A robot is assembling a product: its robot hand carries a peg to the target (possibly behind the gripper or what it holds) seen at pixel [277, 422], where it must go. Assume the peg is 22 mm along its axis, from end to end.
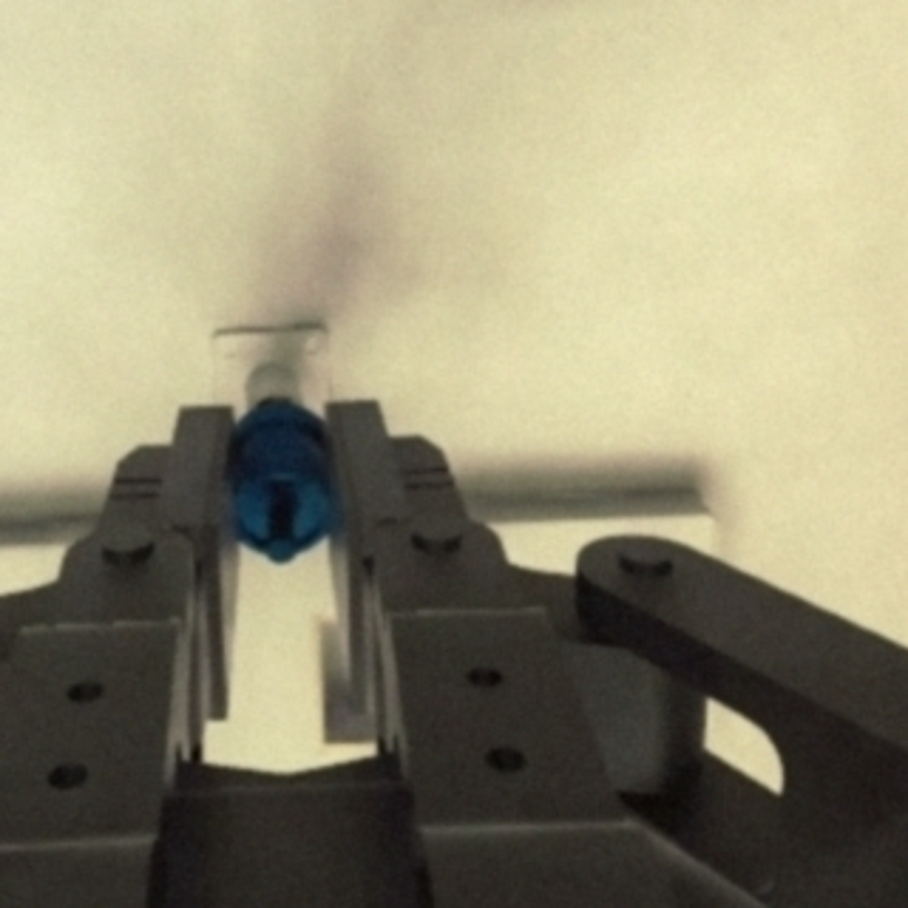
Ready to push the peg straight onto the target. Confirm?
Not yet. Swing the peg's tail end 3° right and 16° towards the camera, pivoting on its leading end. Shift the peg 2.0 mm towards the camera. Then guide it straight on.
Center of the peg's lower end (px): [281, 443]
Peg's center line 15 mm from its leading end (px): [282, 515]
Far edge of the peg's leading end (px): [285, 486]
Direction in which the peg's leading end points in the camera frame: [-0.02, -0.46, 0.89]
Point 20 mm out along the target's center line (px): [282, 476]
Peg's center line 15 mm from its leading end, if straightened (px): [285, 485]
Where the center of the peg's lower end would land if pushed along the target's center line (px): [280, 436]
